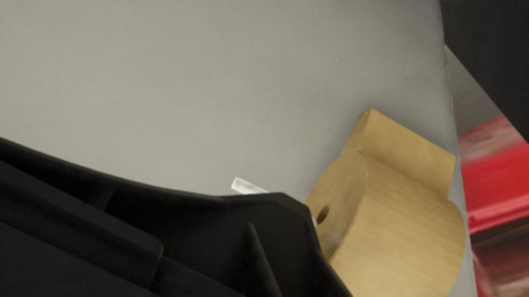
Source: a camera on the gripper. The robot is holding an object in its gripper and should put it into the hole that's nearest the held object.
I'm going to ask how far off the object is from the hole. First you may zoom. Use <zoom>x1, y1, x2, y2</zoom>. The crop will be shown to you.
<zoom>240, 177, 360, 297</zoom>
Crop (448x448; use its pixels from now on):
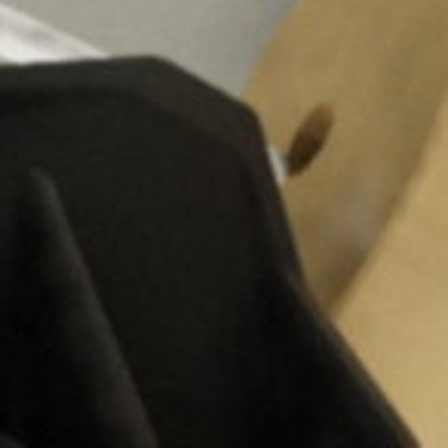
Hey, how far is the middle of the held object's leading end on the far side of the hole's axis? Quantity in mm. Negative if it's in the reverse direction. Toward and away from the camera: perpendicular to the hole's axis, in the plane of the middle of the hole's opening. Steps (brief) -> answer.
Leading end at [277, 175], hole at [309, 138]
Gap along the axis ≈ 4.9 mm
Pushed straight in, it lands at [321, 198]
Its miss has a component of 37.1 px to the near side
Scale that way ≈ 3.82 px/mm
Offset = 37.1 / 3.82 = 9.7 mm
=> -9.7
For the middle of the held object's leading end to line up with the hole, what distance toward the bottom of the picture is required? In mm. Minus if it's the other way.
-4.5
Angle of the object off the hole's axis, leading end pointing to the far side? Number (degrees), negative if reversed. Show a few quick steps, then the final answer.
If it were straight, the object would be seen about 70° from end-on
It's seen about 67° from end-on
Its back end leans 70 - 67 = 3° to the near side, so its leading end points to the far side
=> 3
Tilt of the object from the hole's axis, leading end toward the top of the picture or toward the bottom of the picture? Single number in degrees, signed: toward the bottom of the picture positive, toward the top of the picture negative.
1
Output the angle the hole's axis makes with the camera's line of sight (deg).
70°
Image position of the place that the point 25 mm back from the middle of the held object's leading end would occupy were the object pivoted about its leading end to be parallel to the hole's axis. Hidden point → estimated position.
[39, 54]
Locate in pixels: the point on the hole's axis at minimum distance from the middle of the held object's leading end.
[267, 116]
